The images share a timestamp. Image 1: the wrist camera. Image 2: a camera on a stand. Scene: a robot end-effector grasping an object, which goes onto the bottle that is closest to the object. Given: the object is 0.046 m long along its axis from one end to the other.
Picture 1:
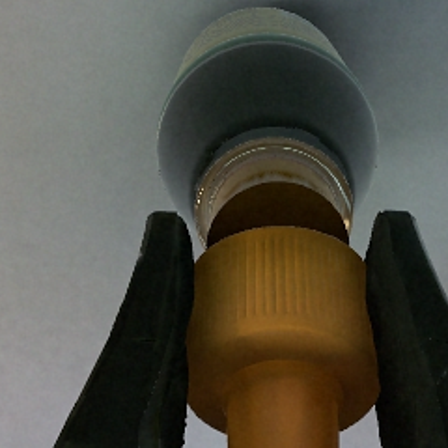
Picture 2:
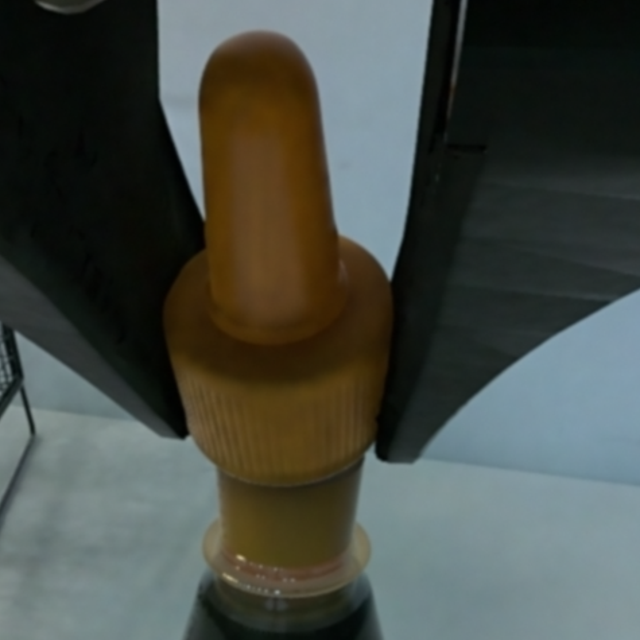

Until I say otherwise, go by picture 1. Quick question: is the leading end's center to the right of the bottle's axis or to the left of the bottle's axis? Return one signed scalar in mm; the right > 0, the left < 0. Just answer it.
-0.5
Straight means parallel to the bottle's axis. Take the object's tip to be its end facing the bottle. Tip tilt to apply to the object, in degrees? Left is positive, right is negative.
+3°
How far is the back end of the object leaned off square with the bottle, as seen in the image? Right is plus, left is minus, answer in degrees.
-3°
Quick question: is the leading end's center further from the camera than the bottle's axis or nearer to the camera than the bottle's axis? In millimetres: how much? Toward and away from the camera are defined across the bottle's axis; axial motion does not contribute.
3.2 mm further
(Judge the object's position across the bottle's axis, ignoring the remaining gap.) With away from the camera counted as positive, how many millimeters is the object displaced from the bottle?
3.2 mm
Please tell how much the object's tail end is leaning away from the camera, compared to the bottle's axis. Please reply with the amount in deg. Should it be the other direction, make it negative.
25
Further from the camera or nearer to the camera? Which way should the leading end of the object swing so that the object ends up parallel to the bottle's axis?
Further
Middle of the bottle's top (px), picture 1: (277, 250)
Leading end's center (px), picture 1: (279, 289)
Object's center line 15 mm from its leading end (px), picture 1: (281, 366)
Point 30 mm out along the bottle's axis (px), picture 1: (286, 330)
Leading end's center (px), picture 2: (286, 405)
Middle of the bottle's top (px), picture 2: (289, 450)
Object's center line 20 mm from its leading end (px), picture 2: (276, 293)
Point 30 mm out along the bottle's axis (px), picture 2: (295, 249)
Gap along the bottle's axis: 9.2 mm
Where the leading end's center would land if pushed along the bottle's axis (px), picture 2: (285, 459)
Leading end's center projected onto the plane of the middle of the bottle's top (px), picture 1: (276, 267)
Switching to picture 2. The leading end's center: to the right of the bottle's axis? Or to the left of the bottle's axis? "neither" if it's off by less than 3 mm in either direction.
neither
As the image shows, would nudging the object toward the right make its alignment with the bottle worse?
No
